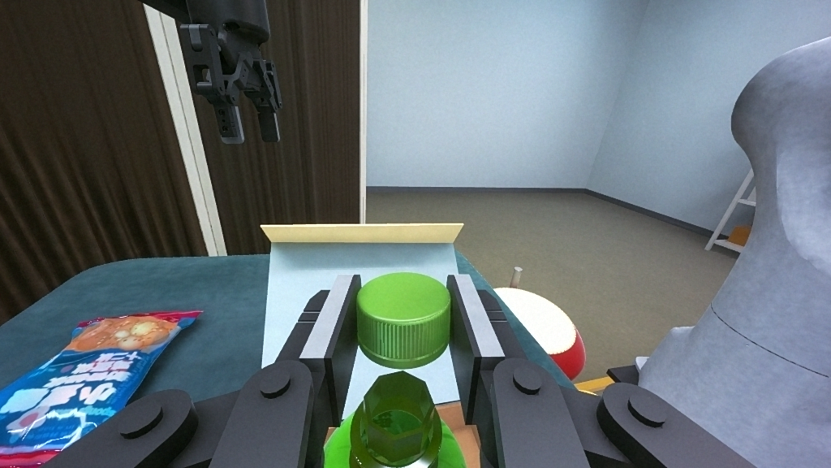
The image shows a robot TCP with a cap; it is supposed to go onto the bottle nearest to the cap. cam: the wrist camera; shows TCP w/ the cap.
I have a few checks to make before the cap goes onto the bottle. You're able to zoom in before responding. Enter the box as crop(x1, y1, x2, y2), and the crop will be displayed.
crop(270, 218, 520, 468)
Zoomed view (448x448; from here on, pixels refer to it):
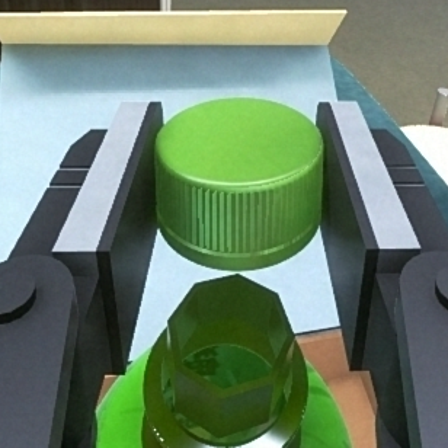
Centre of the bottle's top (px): (231, 328)
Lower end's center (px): (239, 207)
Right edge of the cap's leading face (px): (320, 209)
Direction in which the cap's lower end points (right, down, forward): [-0.01, 0.94, 0.34]
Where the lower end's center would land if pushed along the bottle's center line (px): (231, 296)
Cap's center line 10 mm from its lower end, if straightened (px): (243, 164)
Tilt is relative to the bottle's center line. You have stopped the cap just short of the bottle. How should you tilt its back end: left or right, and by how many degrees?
Right, 4°
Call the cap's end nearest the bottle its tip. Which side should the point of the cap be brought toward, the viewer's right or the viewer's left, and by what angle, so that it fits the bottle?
The viewer's left, 4°
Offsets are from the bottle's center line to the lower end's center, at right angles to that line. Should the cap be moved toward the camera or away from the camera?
toward the camera
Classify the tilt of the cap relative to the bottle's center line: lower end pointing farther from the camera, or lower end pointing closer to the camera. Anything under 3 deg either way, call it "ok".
Closer
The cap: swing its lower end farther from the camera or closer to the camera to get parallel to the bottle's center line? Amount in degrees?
5 deg farther
